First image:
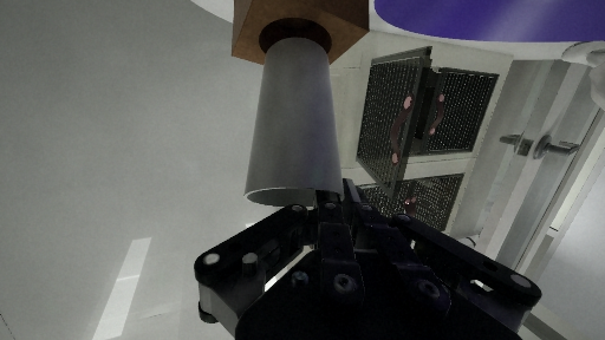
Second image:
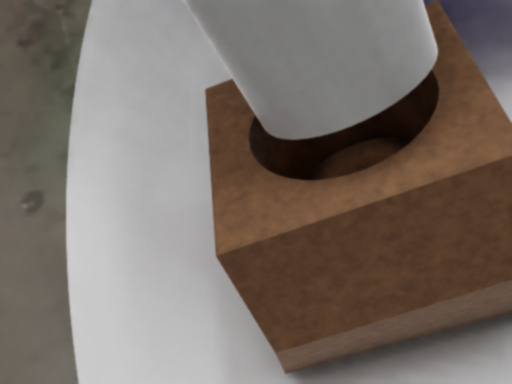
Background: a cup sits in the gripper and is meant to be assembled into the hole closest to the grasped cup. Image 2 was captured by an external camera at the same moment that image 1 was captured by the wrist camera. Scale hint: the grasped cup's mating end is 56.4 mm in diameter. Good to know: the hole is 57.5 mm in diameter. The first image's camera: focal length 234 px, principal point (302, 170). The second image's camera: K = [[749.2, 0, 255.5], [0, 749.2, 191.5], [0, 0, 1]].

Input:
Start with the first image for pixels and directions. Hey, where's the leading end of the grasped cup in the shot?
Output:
(296, 64)
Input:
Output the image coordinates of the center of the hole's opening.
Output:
(295, 45)
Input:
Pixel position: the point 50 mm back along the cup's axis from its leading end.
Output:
(295, 117)
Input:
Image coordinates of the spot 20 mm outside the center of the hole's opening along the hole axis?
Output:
(294, 68)
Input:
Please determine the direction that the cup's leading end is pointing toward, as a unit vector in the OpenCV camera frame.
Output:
[0.01, -0.95, 0.32]
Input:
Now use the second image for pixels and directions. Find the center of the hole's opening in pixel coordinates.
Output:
(340, 110)
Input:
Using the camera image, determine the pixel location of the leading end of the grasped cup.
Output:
(346, 83)
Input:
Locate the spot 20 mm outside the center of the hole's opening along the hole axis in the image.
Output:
(319, 55)
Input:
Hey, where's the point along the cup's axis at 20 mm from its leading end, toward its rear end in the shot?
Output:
(317, 20)
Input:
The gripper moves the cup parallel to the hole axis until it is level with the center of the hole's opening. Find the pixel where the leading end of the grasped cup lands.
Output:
(358, 116)
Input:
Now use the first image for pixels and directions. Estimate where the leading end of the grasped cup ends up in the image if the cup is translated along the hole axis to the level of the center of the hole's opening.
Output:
(297, 50)
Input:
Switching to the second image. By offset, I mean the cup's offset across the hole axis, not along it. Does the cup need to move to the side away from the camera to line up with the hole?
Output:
Yes
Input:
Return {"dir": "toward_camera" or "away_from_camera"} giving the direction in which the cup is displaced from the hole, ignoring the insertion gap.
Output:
{"dir": "toward_camera"}
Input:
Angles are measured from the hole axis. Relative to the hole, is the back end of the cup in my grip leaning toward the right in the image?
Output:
No
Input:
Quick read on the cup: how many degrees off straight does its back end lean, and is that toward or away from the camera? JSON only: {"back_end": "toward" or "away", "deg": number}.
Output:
{"back_end": "away", "deg": 11}
